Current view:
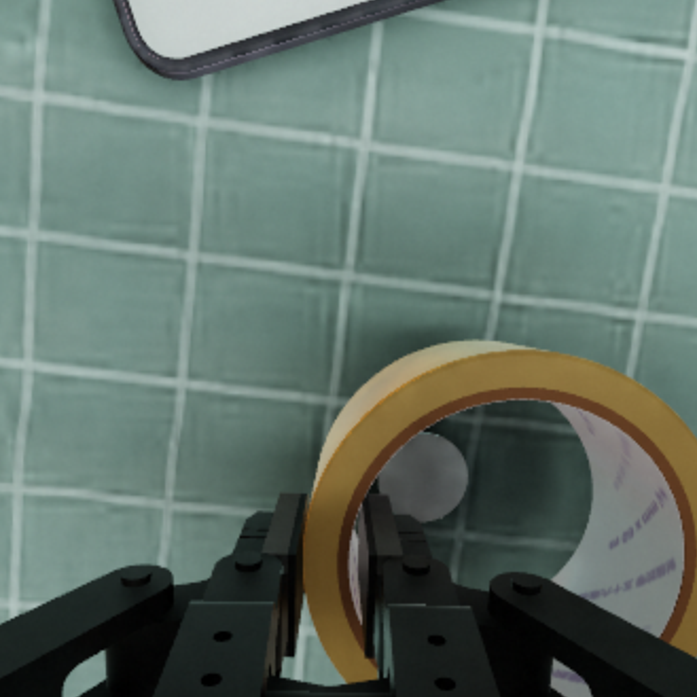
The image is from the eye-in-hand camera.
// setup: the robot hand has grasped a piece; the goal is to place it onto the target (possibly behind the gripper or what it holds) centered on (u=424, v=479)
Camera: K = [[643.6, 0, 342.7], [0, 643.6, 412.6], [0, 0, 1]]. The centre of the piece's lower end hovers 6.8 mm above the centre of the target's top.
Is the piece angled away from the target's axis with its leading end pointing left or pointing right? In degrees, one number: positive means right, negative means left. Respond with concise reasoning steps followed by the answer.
Leading end at [470, 496]
50 mm back along its center line: [511, 558]
If it were straight, that would be at [526, 558]
The difference has a component of 15.5 px left
At about 4.33 px/mm, that's 15.5 / 4.33 = 3.6 mm
Its back end leans asin(3.6 / 50) = 4° that way, so its leading end points right
=> +4
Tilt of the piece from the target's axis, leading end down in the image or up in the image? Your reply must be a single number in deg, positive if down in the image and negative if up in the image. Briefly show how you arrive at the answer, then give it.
Leading end at [470, 496]
50 mm back along its center line: [511, 558]
If it were straight, that would be at [526, 558]
The difference has a component of 0.0 px up in the image
At about 4.21 px/mm, that's 0.0 / 4.21 = 0.0 mm
Its back end leans asin(0.0 / 50) = 0° that way
=> 0
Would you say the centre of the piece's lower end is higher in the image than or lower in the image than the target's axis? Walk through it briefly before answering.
Leading end at [470, 496], target at [424, 479]
Gap along the axis ≈ 6.8 mm
Pushed straight on, it lands at [465, 490]
Its miss has a component of 11.2 px down in the image
Scale that way ≈ 3.1 px/mm
Offset = 11.2 / 3.1 = 3.6 mm
=> Lower
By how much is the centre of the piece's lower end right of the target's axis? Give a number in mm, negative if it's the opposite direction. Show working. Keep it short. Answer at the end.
Leading end at [470, 496], target at [424, 479]
Gap along the axis ≈ 6.8 mm
Pushed straight on, it lands at [465, 490]
Its miss has a component of 40.8 px right
Scale that way ≈ 3.16 px/mm
Offset = 40.8 / 3.16 = 12.9 mm
=> +12.9
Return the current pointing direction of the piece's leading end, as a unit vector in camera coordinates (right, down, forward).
[0.01, -0.15, 0.99]
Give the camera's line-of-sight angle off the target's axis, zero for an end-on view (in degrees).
18
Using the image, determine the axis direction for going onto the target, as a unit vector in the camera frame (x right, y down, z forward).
[-0.06, -0.15, 0.99]
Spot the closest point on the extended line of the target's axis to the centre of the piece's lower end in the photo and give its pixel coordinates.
[428, 485]
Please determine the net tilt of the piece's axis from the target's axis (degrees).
4
